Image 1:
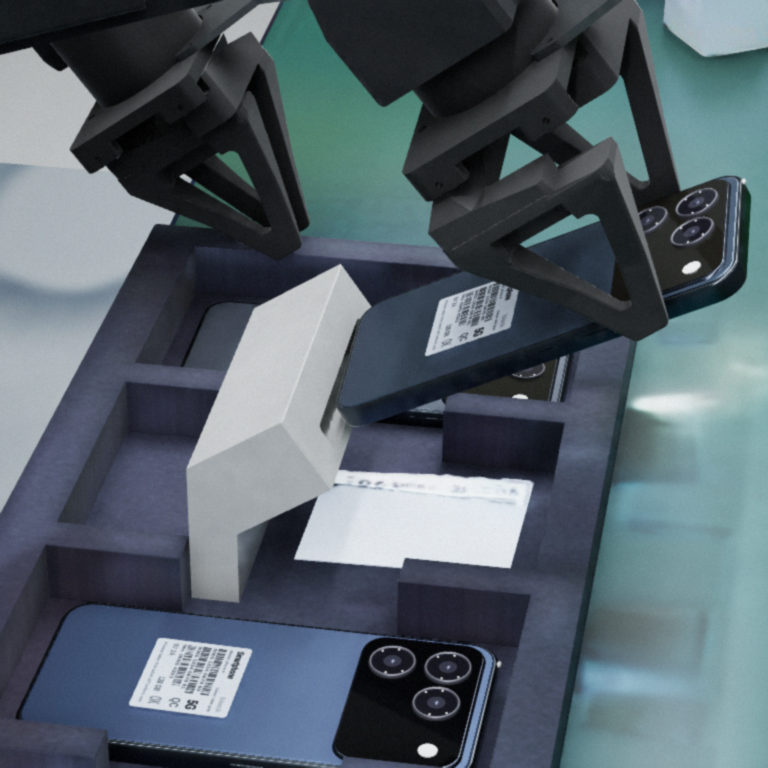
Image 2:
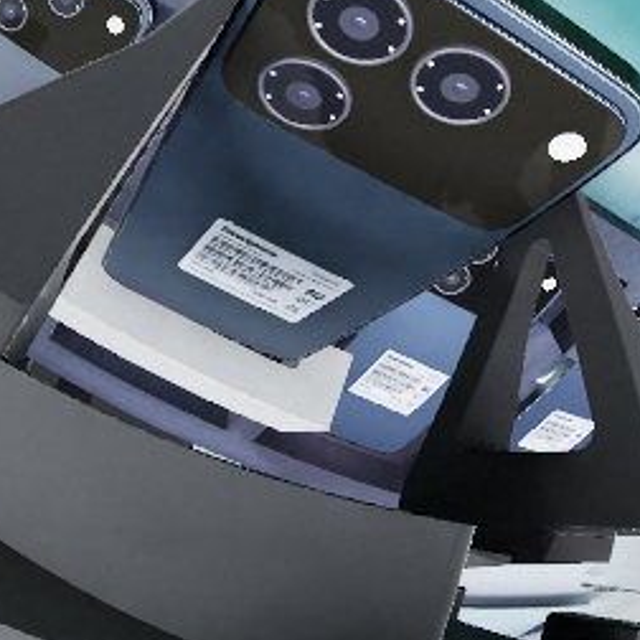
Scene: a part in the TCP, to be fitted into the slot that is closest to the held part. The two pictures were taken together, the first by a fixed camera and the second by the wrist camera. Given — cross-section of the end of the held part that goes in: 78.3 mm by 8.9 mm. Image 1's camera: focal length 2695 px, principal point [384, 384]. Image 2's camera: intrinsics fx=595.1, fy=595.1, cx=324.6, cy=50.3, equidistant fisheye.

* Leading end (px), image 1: [350, 369]
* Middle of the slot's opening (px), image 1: [347, 381]
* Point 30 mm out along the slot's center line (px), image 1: [412, 349]
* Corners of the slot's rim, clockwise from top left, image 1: [357, 316], [374, 339], [336, 451], [318, 427]
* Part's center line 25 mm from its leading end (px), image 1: [409, 348]
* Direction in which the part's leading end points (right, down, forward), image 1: [-0.88, 0.32, 0.35]
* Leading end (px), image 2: [200, 314]
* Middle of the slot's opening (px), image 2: [205, 311]
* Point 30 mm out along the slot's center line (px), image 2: [232, 294]
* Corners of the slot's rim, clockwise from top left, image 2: [113, 241], [307, 344], [297, 371], [98, 268]
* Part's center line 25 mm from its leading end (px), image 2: [224, 293]
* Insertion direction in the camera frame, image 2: [-0.45, 0.55, 0.70]
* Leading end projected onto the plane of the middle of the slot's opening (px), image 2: [198, 316]
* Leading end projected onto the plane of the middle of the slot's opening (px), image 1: [343, 373]

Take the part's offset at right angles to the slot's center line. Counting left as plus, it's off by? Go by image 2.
2.7 mm

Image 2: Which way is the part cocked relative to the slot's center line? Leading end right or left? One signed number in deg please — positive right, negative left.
-1

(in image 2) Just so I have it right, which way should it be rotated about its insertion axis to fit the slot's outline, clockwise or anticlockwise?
Clockwise

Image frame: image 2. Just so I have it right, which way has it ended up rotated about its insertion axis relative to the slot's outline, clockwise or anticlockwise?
Anticlockwise

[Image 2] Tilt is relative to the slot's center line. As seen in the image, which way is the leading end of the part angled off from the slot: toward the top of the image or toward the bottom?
bottom

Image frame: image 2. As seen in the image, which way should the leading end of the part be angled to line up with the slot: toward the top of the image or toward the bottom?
top

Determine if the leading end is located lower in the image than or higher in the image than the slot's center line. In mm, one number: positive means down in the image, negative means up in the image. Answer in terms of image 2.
2.3

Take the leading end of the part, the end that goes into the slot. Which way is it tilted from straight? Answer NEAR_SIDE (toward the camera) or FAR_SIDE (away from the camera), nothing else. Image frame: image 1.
NEAR_SIDE

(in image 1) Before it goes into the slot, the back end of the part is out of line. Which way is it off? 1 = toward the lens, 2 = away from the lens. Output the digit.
2
